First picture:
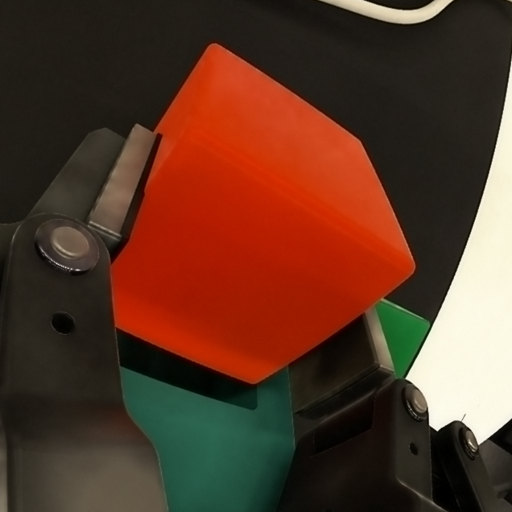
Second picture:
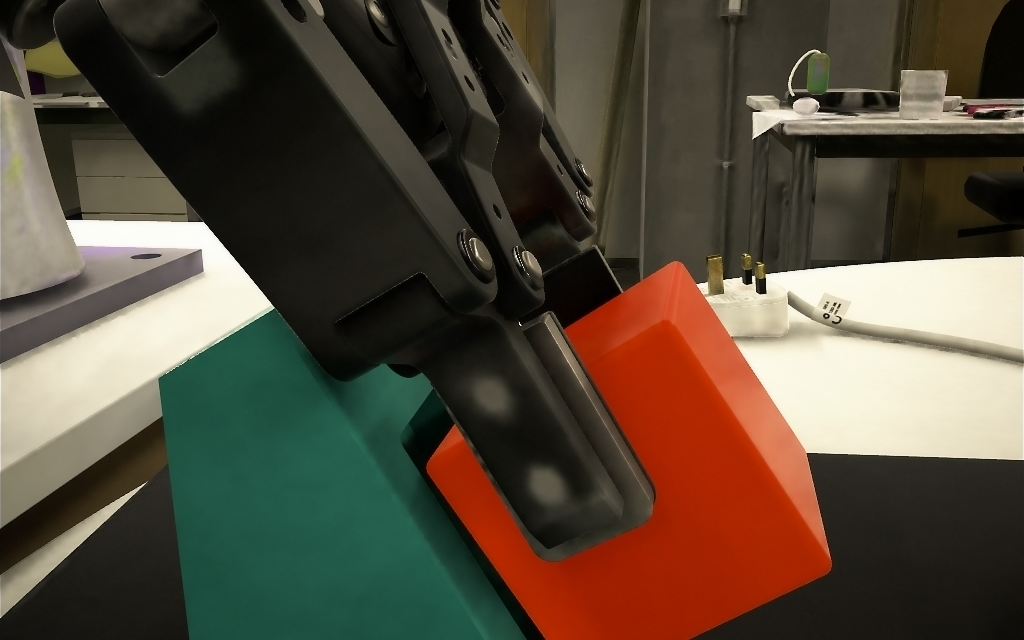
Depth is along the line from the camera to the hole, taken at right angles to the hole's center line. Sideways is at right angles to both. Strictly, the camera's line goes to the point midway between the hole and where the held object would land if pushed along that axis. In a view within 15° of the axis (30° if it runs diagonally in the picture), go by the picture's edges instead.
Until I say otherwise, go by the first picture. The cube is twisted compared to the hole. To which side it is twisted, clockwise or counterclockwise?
Clockwise

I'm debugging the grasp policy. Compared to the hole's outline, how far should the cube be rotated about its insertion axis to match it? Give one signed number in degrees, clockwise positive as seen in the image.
-2°

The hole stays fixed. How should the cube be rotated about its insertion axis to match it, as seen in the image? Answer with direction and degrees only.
counterclockwise 2 degrees

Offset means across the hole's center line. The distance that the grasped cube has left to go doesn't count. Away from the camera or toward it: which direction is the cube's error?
Away from the camera.

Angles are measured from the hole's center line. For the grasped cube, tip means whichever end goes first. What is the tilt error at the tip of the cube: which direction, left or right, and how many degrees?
Left, 3°

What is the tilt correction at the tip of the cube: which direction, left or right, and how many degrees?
Right, 3°

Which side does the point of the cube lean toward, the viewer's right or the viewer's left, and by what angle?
The viewer's left, 3°

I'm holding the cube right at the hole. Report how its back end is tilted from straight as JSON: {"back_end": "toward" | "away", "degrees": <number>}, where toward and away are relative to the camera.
{"back_end": "toward", "degrees": 3}

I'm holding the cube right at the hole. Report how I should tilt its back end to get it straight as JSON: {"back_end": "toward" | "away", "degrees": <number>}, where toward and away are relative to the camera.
{"back_end": "away", "degrees": 3}

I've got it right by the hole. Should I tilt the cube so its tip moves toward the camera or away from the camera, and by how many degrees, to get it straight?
Tip toward the camera, 3°
